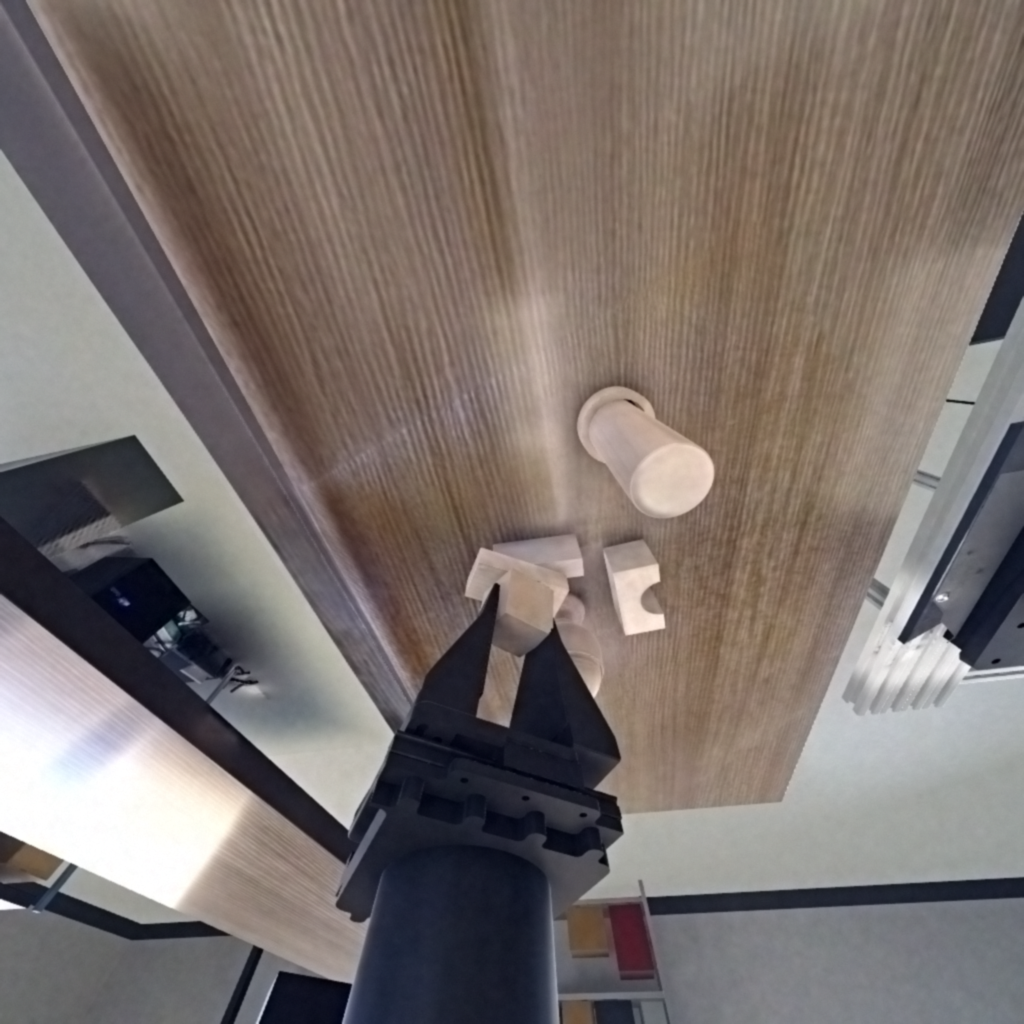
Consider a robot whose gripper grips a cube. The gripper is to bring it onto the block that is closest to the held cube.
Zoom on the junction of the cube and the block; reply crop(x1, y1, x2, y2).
crop(410, 490, 640, 720)
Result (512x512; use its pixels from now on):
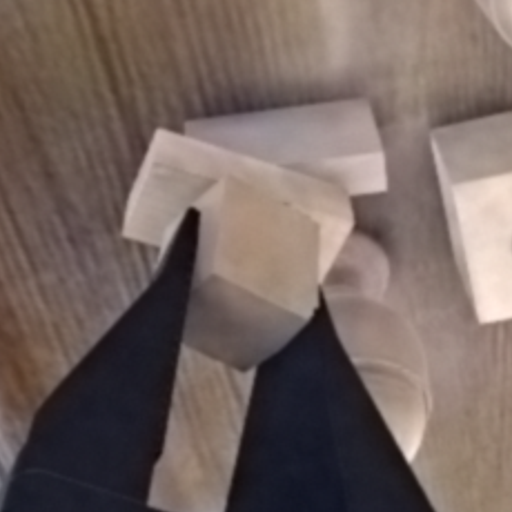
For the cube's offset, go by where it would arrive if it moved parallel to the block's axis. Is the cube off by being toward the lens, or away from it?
Toward the lens, 9.4 mm.
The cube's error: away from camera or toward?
Toward the camera.
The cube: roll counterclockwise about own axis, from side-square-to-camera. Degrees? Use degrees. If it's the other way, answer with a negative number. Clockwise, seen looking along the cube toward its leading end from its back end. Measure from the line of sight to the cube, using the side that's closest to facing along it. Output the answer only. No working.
-27.7
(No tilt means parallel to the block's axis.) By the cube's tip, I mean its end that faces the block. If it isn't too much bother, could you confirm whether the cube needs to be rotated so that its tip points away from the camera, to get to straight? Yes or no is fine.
Yes
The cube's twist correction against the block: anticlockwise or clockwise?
The twist correction is anticlockwise.
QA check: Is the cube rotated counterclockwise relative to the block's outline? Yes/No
No
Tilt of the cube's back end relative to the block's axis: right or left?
left
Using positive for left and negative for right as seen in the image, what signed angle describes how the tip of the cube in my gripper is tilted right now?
-7.1°
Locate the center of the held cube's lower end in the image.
(241, 225)
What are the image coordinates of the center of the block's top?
(239, 230)
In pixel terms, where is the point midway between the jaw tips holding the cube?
(243, 248)
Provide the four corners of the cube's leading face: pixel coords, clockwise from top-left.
(222, 168), (320, 223), (258, 277), (165, 228)
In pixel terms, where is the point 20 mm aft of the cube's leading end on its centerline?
(232, 288)
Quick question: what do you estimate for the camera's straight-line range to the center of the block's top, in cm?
21.4 cm
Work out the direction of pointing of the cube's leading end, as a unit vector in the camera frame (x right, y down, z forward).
[0.13, -0.57, 0.81]
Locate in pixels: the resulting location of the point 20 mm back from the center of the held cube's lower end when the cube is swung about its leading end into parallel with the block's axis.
(242, 282)
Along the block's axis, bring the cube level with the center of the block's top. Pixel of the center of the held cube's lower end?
(240, 204)
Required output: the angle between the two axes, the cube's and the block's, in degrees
9.5
